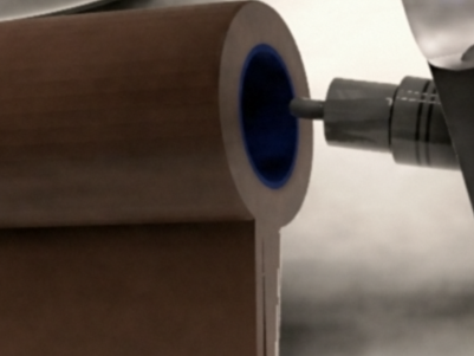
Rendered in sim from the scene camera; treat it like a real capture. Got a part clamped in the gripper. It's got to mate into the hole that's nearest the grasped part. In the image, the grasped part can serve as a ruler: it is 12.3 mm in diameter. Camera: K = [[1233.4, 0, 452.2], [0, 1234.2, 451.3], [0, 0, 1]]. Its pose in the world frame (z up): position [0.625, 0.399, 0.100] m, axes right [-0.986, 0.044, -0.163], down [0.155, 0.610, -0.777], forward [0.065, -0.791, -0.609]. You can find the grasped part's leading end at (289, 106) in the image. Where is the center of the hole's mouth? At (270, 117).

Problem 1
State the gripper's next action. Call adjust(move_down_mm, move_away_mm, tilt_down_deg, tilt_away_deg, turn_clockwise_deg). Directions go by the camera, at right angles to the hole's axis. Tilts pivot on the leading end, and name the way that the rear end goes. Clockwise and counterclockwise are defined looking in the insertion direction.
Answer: adjust(1.3, -2.7, -10, -5, 0)
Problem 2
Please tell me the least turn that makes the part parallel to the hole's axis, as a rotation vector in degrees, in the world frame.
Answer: [3, 10, -1]
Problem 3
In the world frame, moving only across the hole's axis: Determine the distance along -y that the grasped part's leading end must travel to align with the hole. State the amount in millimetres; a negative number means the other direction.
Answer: -2.9
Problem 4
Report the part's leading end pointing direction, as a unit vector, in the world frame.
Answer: [0.94, -0.27, 0.19]
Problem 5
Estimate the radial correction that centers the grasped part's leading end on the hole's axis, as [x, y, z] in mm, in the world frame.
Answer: [0.9, 2.9, -0.2]
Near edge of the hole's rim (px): (242, 119)
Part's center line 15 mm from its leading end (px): (390, 119)
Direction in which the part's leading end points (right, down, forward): [-0.97, -0.16, 0.16]
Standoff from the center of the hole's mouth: 1.9 mm
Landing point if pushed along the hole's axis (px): (277, 107)
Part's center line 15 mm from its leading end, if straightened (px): (388, 100)
